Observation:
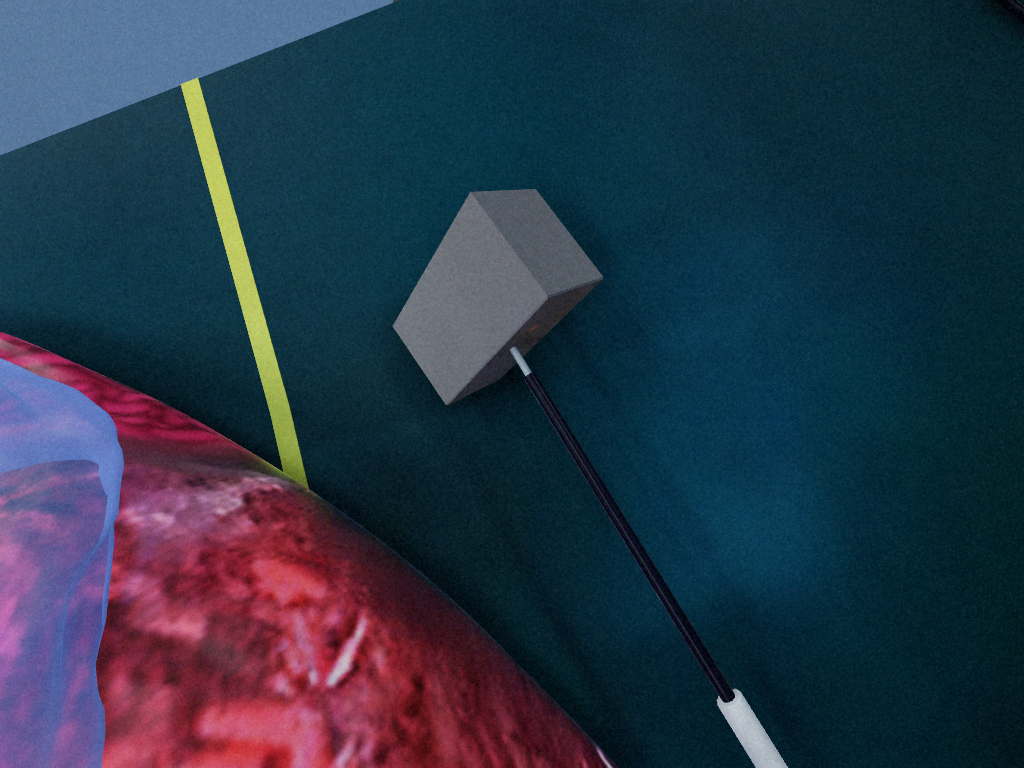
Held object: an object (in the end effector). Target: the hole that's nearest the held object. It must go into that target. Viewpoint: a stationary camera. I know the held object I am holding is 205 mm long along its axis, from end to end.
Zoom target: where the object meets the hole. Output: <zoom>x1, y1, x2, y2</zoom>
<zoom>440, 300, 560, 420</zoom>
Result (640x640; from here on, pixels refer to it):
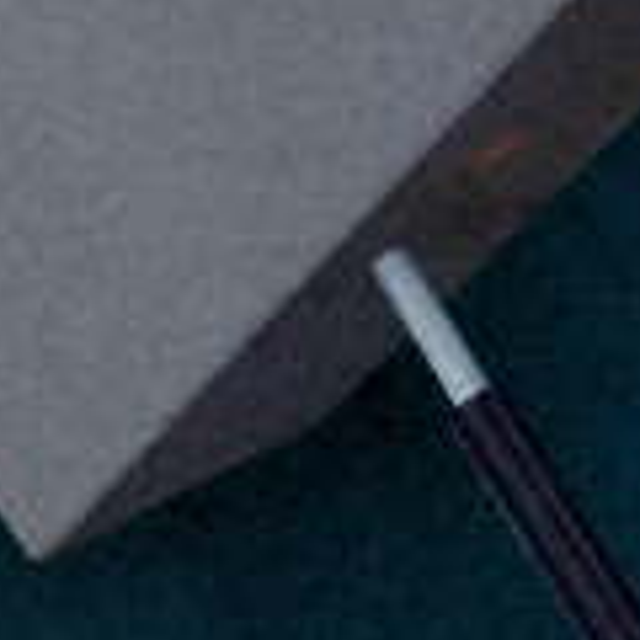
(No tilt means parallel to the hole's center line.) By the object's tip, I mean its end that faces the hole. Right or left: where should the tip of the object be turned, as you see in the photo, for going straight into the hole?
left
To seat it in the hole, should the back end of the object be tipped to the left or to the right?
right
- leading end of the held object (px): [388, 258]
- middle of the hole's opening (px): [485, 157]
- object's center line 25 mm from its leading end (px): [609, 615]
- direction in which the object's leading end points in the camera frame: [-0.52, -0.85, 0.13]
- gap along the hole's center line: 1.7 mm
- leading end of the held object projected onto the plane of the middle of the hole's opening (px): [371, 235]
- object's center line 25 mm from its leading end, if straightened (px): [632, 600]
